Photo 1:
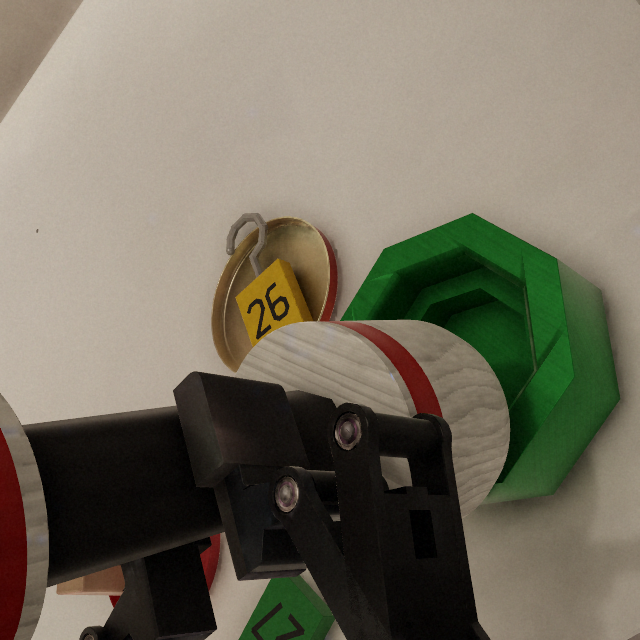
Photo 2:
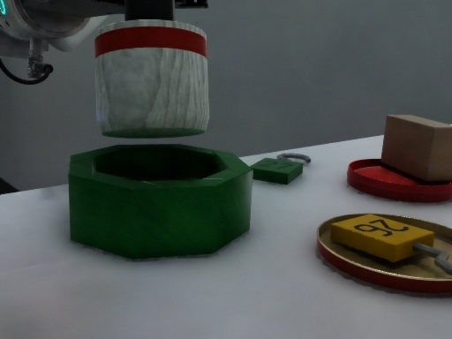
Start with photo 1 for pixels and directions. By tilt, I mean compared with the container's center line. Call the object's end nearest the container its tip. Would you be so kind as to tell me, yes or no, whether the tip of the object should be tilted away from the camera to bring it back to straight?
No
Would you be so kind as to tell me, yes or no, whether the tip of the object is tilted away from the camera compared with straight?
Yes
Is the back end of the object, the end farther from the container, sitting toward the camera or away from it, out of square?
Toward the camera
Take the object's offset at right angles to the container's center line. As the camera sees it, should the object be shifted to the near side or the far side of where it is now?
the far side
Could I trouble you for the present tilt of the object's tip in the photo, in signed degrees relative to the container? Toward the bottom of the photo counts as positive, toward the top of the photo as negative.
-14°
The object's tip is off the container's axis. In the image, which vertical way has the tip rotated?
Up
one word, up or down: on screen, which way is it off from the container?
down
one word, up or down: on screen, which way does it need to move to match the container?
up
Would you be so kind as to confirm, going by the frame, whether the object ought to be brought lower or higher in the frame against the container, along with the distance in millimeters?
Higher, 18 mm
